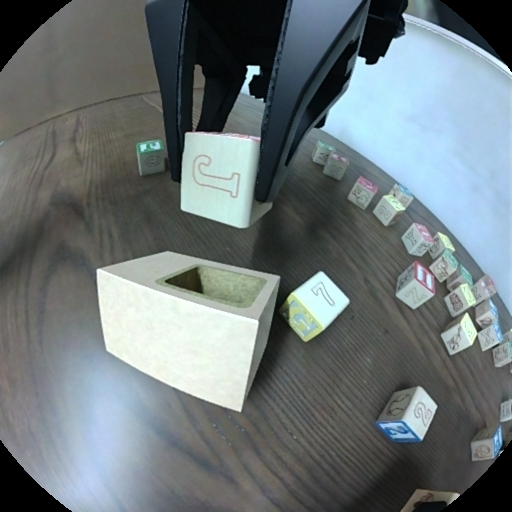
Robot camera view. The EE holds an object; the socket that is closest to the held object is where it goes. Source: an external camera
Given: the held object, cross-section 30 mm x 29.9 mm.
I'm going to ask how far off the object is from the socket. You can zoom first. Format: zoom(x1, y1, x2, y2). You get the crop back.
zoom(90, 90, 320, 320)
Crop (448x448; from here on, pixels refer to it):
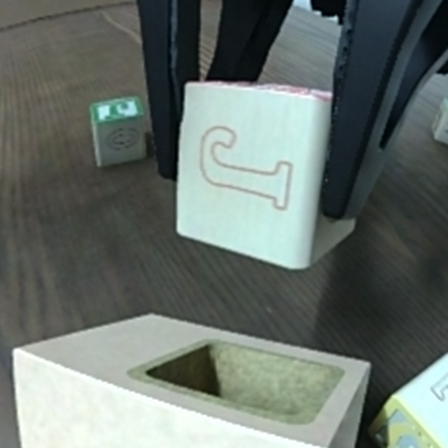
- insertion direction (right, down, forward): [-0.16, 0.97, 0.19]
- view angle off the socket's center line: 71 degrees
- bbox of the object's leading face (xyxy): [171, 199, 356, 274]

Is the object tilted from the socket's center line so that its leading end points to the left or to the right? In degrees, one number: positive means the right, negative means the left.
3
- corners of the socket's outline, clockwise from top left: (138, 373), (213, 341), (334, 369), (296, 418)

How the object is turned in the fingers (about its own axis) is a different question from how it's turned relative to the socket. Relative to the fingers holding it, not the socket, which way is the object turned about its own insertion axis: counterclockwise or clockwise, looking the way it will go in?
Clockwise

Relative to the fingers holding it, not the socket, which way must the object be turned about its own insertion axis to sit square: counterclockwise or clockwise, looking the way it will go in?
Counterclockwise
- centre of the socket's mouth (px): (245, 372)
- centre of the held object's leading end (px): (269, 229)
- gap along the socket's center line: 30.2 mm

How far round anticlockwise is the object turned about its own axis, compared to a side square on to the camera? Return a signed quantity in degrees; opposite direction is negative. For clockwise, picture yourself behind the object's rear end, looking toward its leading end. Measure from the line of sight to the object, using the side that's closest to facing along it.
-27
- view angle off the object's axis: 69 degrees
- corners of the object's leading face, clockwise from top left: (171, 233), (247, 199), (356, 228), (303, 274)
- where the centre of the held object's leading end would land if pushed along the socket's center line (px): (251, 363)

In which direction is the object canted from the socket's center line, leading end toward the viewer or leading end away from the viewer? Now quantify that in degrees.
away, 21 degrees

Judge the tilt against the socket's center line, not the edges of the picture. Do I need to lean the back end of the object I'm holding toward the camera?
No.
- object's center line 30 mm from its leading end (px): (287, 89)

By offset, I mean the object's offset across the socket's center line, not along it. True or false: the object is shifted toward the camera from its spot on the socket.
False

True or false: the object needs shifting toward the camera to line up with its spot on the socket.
True
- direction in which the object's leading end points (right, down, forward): [-0.15, 0.83, 0.54]

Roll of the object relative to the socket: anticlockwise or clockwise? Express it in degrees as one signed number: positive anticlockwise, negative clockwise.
-6

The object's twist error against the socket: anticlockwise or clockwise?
The twist error is clockwise.
